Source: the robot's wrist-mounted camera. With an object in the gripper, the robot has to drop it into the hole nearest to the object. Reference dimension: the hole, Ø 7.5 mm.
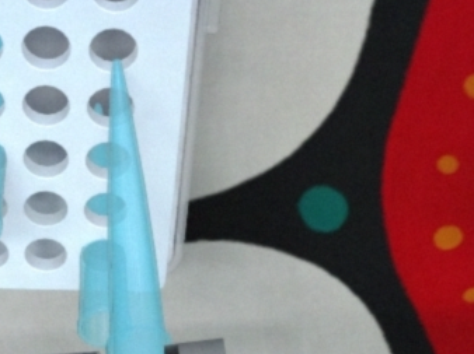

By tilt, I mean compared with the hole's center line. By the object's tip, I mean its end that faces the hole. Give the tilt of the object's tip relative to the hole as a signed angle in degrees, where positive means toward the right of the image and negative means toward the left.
-2°
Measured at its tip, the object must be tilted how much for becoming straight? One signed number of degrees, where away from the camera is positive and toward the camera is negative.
+15°
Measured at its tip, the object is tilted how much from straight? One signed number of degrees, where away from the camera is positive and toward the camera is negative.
-15°
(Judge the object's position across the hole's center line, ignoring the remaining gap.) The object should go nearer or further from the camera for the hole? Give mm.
Nearer, 1.8 mm.
